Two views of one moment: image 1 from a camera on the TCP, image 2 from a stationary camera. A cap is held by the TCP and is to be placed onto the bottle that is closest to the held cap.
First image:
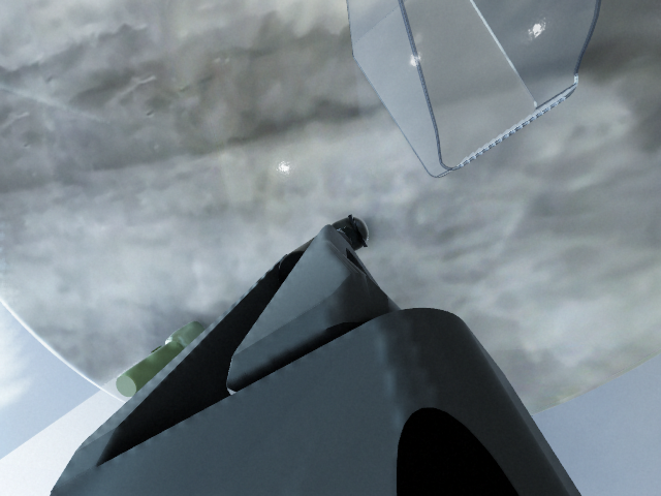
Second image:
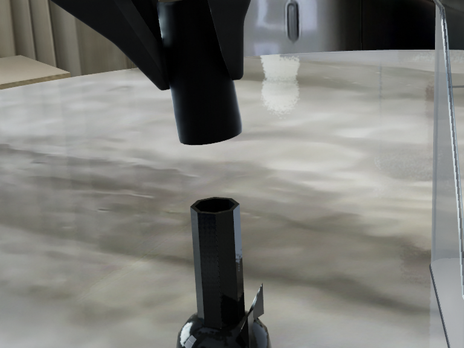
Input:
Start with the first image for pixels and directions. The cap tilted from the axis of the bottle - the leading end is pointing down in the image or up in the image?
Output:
Up
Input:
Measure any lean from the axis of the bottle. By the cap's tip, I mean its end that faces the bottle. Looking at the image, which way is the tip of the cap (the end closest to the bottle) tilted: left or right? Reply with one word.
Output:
right
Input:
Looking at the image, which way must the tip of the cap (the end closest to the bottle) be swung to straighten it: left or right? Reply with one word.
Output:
left
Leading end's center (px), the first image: (332, 249)
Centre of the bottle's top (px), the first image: (338, 244)
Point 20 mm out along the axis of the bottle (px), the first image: (333, 249)
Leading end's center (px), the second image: (210, 135)
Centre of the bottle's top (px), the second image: (214, 205)
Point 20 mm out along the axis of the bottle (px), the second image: (211, 146)
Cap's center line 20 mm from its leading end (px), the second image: (199, 73)
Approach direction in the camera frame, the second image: [0.05, 0.95, 0.31]
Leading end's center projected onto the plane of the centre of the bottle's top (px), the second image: (215, 204)
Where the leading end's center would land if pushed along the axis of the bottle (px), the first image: (338, 243)
